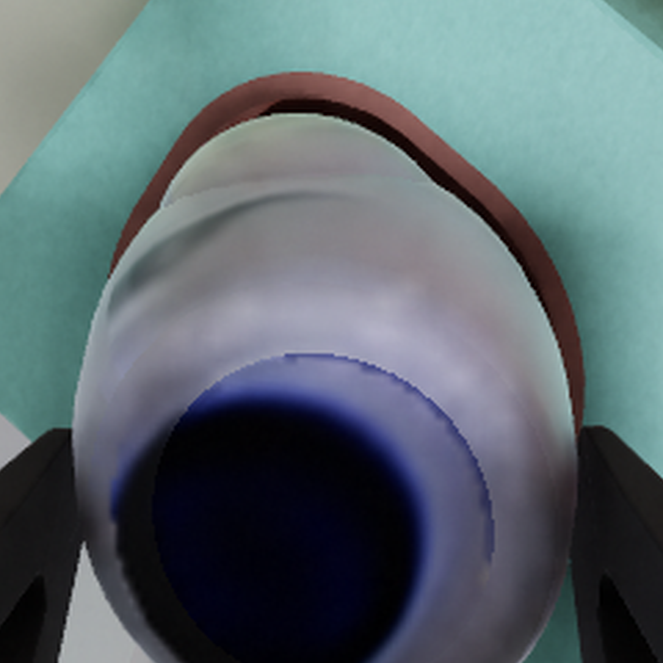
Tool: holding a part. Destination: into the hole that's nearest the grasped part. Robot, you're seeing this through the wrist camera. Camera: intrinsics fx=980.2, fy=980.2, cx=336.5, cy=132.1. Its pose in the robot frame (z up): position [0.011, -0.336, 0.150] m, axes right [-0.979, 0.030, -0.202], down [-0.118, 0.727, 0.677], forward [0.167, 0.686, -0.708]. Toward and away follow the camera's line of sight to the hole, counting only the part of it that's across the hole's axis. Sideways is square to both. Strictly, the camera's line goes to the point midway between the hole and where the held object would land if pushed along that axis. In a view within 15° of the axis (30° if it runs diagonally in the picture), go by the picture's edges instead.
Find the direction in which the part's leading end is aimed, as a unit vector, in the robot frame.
[0.17, 0.60, -0.78]
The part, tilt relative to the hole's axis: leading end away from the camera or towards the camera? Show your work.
Leading end at [331, 362]
30 mm back along its center line: [327, 460]
If it were straight, that would be at [278, 459]
The difference has a component of 22.5 px towards the camera
At about 8.85 px/mm, that's 22.5 / 8.85 = 2.5 mm
Its rear end leans asin(2.5 / 30) = 5° that way, so its leading end points away from the camera
Answer: away
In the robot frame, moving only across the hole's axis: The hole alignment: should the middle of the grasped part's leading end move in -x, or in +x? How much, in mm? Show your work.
Move right ≈ -0.6 mm, along [-0.93, 0.30, 0.23]
Move away from the camera ≈ 0.1 mm, along [0.38, 0.74, 0.55]
x: -0.6 × -0.93 + 0.1 × 0.38 = 0.6 mm
Answer: +x, 0.6 mm
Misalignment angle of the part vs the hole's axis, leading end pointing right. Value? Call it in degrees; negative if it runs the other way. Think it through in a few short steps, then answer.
Leading end at [331, 362]
30 mm back along its center line: [327, 460]
If it were straight, that would be at [278, 459]
The difference has a component of 43.1 px right
At about 9.64 px/mm, that's 43.1 / 9.64 = 4.5 mm
Its rear end leans asin(4.5 / 30) = 9° that way, so its leading end points left
Answer: -9
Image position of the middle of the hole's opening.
[337, 343]
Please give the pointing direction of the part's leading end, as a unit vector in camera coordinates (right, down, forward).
[0.01, -0.11, 0.99]
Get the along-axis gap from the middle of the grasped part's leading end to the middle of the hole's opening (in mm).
7.5 mm
